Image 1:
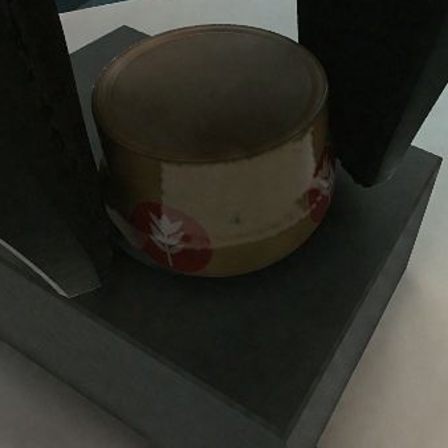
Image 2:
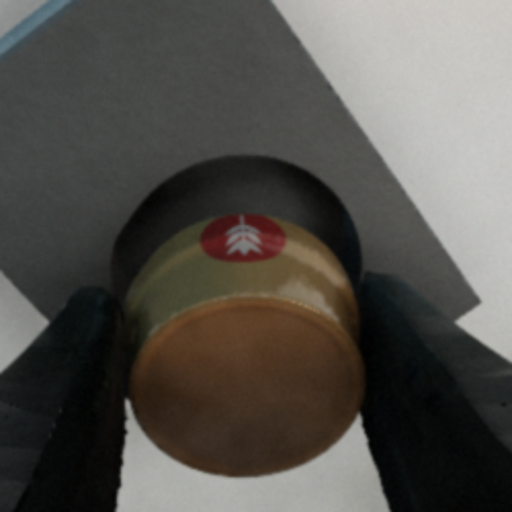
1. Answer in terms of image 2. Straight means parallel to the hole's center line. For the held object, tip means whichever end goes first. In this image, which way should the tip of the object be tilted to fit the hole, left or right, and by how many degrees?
Left, 3.0 degrees

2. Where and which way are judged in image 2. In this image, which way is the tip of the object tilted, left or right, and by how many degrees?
Right, 3.0 degrees

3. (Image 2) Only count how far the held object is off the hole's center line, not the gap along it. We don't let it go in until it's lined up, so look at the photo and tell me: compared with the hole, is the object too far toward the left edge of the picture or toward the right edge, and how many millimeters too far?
Toward the left edge, 0.9 mm

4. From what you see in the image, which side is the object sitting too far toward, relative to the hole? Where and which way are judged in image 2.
The left

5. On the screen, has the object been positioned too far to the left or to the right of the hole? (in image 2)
It has been positioned too far to the left.

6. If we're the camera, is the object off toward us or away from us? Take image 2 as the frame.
away from us

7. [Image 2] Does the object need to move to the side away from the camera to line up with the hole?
No
